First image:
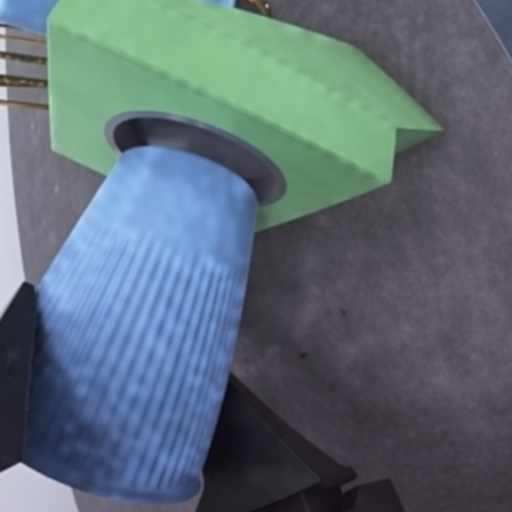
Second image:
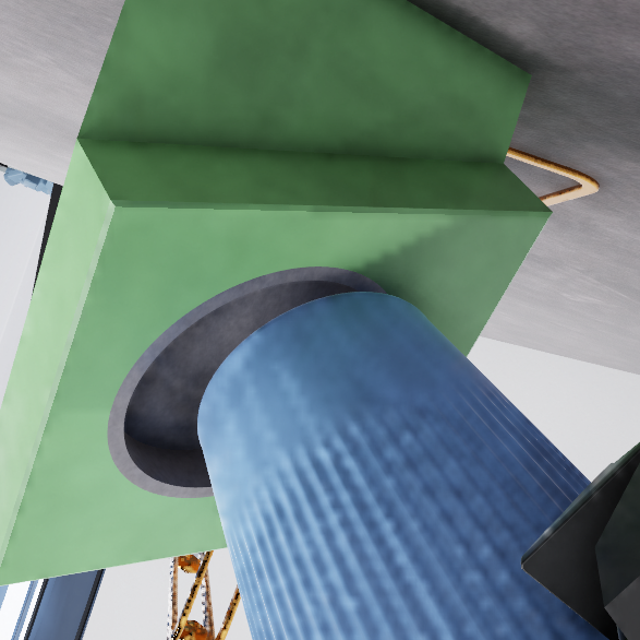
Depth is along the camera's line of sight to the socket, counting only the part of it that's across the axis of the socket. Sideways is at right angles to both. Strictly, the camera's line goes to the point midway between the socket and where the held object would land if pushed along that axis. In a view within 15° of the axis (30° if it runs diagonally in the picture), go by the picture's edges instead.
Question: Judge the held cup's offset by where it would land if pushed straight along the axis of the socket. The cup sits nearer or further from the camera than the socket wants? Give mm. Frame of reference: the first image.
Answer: Further, 12.8 mm.

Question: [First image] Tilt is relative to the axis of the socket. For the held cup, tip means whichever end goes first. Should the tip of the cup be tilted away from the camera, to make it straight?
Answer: No
